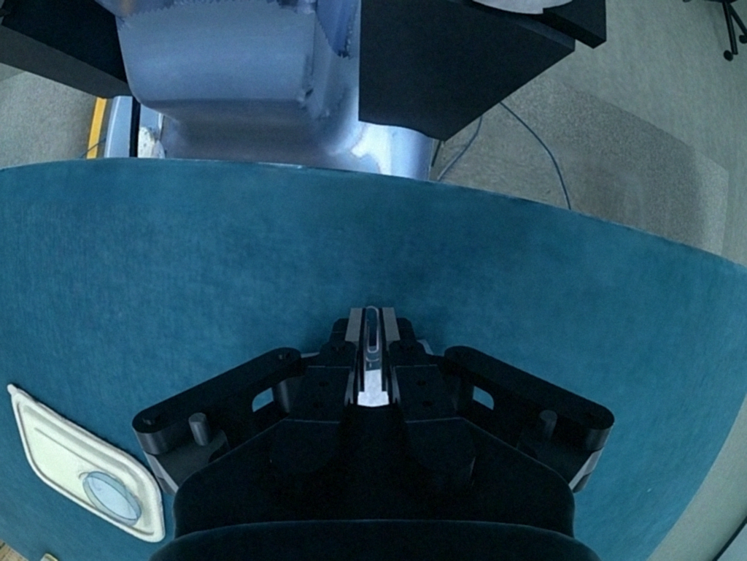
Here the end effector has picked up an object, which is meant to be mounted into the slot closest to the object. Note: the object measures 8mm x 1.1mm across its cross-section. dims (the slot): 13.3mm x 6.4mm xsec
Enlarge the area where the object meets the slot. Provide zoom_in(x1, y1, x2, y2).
zoom_in(330, 300, 430, 400)
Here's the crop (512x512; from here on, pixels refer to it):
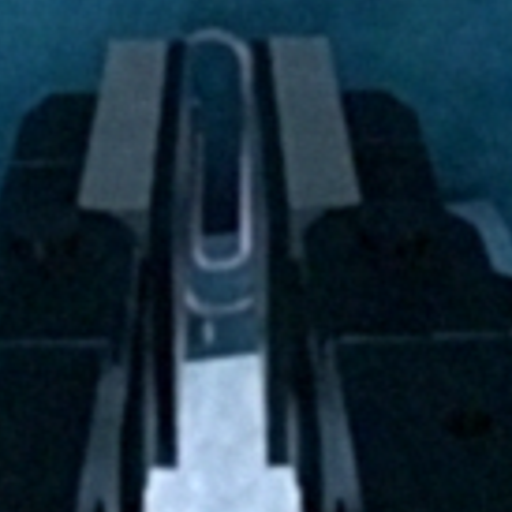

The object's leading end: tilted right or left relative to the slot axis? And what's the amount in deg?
6° left

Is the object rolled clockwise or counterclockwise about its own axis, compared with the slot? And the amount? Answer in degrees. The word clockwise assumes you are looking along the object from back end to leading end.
4° counterclockwise

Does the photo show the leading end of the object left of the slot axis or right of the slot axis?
right

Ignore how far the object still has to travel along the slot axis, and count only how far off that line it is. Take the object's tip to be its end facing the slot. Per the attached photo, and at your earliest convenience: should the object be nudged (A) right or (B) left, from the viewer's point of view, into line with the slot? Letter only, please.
B

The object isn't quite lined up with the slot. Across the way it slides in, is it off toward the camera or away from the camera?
toward

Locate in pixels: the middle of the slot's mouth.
[143, 339]

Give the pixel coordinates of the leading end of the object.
[221, 316]

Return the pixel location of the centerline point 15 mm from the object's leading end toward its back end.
[219, 167]

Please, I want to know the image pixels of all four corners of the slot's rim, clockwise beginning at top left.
[76, 332], [211, 317], [214, 345], [74, 361]

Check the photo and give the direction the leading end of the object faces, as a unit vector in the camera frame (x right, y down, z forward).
[0.01, 0.98, 0.18]

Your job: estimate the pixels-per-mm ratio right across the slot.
10.4

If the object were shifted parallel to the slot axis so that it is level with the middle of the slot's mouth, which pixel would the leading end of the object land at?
[224, 338]

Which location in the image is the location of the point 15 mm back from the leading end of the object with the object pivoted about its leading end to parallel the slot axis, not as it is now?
[203, 170]
